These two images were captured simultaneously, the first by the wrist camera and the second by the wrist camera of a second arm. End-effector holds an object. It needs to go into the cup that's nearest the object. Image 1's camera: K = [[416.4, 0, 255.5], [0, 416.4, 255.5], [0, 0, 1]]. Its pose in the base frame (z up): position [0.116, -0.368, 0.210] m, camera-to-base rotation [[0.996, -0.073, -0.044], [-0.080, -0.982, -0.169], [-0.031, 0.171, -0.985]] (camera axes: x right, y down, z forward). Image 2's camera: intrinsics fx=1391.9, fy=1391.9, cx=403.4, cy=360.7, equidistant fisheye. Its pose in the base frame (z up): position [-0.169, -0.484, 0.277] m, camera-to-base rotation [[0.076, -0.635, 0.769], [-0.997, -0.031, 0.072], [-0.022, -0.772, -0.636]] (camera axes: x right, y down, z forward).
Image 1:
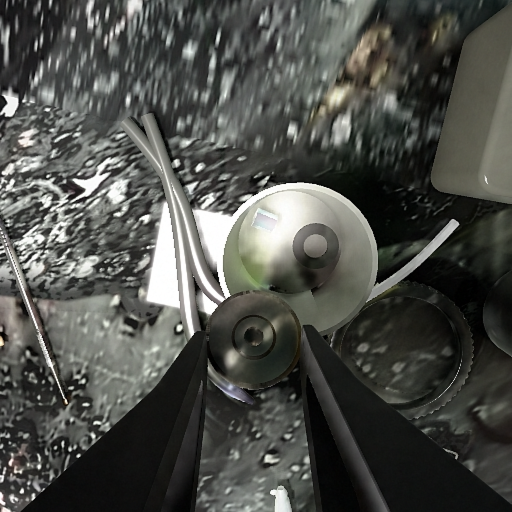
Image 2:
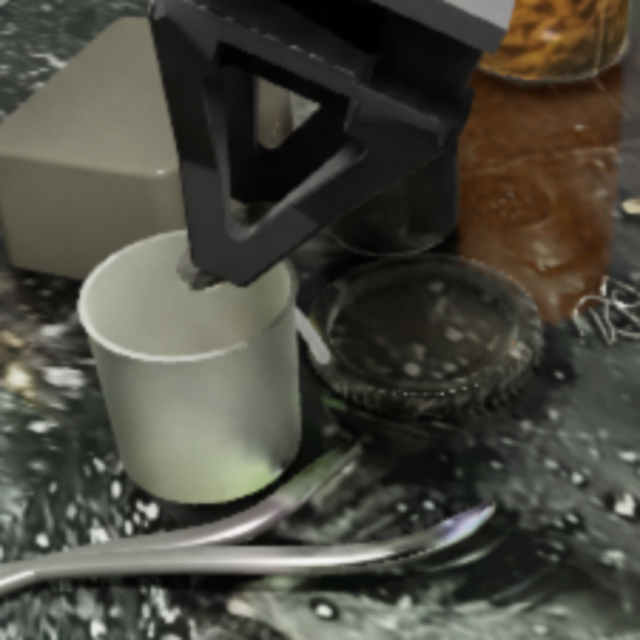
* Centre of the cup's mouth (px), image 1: (297, 264)
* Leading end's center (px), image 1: (253, 339)
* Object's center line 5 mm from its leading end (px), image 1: (253, 337)
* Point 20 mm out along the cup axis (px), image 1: (301, 275)
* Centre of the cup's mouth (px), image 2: (187, 291)
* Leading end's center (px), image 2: (236, 253)
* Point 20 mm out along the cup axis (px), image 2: (178, 229)
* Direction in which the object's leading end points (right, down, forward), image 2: [0.50, 0.74, 0.45]
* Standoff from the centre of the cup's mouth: 24.8 mm
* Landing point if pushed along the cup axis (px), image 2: (245, 332)
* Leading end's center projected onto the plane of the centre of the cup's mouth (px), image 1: (255, 315)

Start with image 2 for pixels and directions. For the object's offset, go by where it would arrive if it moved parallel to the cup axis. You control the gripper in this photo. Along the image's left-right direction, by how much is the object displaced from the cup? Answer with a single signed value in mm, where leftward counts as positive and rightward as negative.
-13.9 mm

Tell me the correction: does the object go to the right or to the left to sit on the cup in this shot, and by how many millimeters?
To the left, 13.9 millimeters

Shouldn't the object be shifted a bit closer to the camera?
No

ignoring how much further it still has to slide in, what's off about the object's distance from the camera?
it's too close

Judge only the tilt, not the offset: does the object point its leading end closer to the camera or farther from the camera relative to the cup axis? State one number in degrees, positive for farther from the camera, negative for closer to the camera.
-14

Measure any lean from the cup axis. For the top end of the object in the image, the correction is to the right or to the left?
right

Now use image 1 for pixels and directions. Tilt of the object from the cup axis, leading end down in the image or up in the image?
Down
